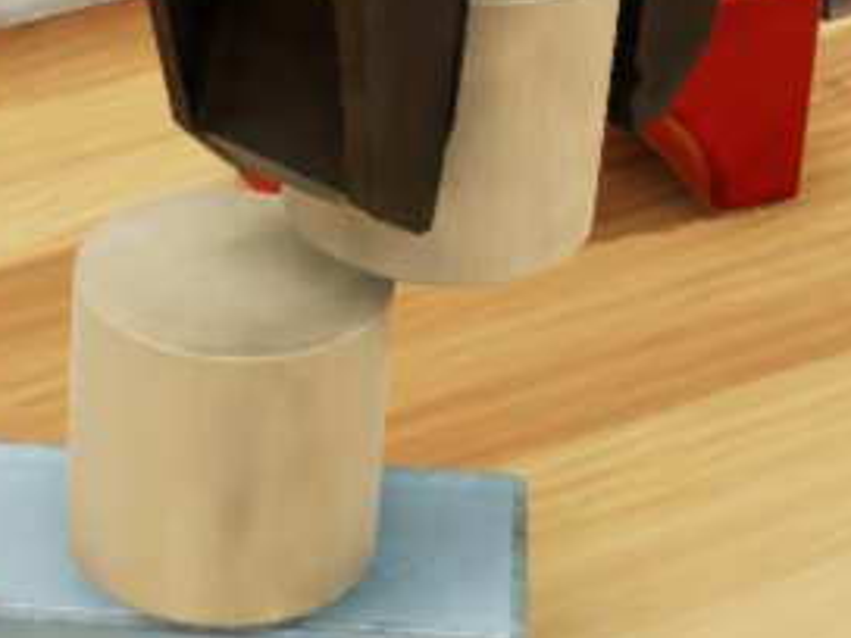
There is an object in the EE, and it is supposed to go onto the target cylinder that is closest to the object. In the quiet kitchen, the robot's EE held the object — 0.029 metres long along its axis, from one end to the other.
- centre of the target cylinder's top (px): (234, 268)
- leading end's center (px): (436, 205)
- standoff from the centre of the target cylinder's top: 2 mm
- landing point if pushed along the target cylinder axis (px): (435, 227)
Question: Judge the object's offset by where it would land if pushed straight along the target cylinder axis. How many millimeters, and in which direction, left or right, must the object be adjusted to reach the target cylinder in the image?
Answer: 18 mm, left
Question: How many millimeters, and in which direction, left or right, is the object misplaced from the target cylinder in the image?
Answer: 18 mm, right
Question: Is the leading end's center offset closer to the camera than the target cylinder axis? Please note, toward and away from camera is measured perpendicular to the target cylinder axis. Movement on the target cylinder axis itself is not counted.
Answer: no
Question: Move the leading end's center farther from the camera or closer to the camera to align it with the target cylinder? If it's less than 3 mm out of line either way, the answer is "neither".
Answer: closer
